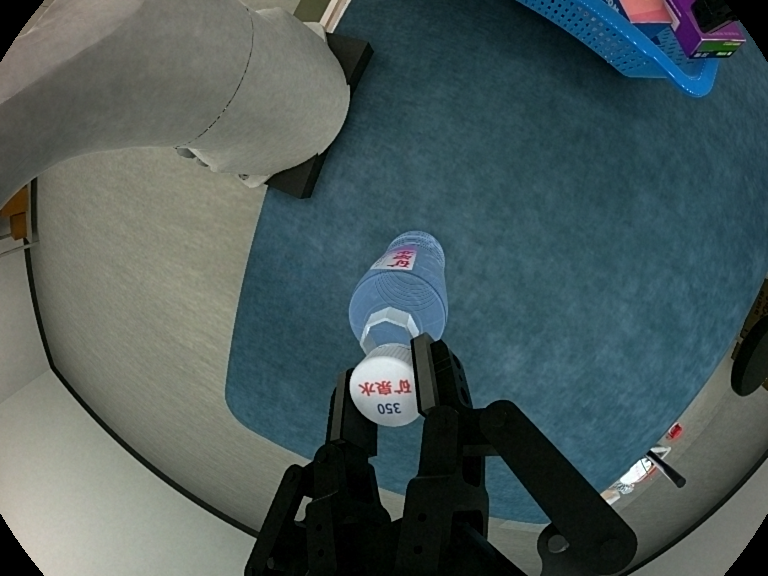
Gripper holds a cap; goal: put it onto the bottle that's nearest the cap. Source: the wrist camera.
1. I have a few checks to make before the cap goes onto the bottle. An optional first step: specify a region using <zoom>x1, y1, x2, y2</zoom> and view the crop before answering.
<zoom>320, 280, 460, 420</zoom>
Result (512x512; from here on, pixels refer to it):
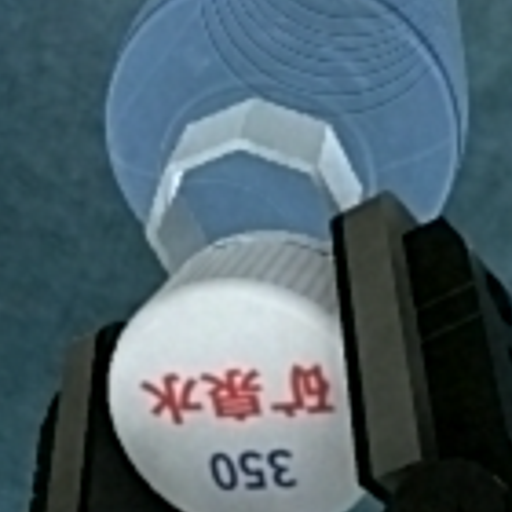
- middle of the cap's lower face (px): (282, 356)
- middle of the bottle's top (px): (247, 234)
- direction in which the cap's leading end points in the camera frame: [0.31, -0.15, 0.94]
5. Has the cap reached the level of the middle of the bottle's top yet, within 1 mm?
no
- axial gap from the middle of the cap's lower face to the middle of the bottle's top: 13.5 mm
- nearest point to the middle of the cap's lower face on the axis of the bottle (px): (228, 289)
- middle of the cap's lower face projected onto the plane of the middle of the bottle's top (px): (296, 297)
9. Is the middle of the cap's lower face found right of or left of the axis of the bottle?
right
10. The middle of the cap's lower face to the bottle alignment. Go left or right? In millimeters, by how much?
8.5 mm left
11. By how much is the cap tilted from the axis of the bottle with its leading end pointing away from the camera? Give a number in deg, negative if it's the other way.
8
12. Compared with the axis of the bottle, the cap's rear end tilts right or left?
left
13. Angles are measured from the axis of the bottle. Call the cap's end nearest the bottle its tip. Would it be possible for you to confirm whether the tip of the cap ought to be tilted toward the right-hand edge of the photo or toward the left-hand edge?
It ought to be tilted toward the left-hand edge.
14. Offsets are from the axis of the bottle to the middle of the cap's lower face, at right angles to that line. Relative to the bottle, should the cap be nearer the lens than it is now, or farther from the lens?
Nearer
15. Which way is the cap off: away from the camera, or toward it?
away
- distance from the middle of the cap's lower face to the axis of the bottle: 11.2 mm
